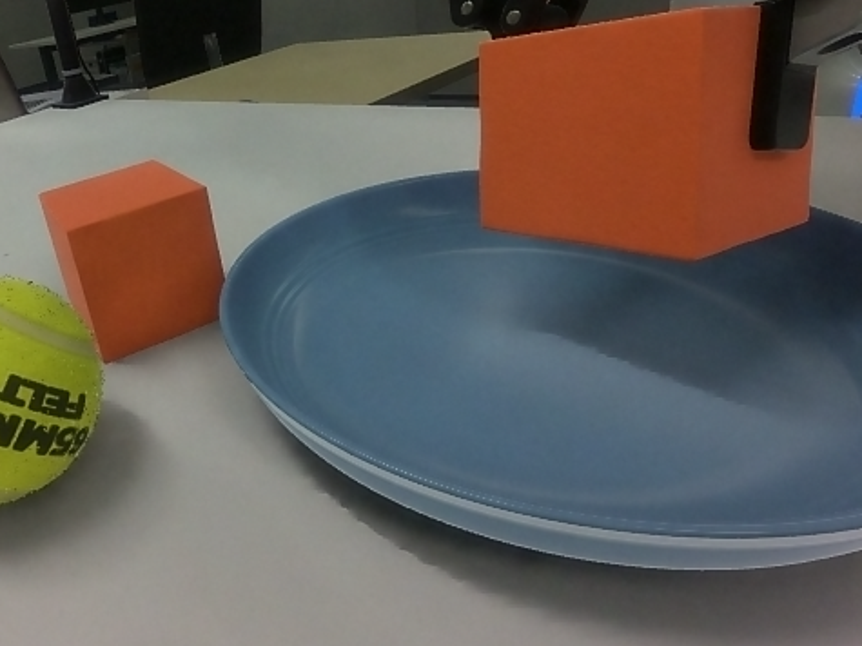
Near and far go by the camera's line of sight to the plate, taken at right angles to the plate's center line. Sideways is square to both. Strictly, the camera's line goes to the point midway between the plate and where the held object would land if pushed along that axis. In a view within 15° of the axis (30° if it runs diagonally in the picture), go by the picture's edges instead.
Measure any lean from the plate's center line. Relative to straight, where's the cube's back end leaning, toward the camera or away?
It's leaning away from the camera.
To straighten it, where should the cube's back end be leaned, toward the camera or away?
It should be leaned toward the camera.
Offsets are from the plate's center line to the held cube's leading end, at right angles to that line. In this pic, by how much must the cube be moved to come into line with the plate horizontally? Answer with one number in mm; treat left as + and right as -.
+29.3 mm
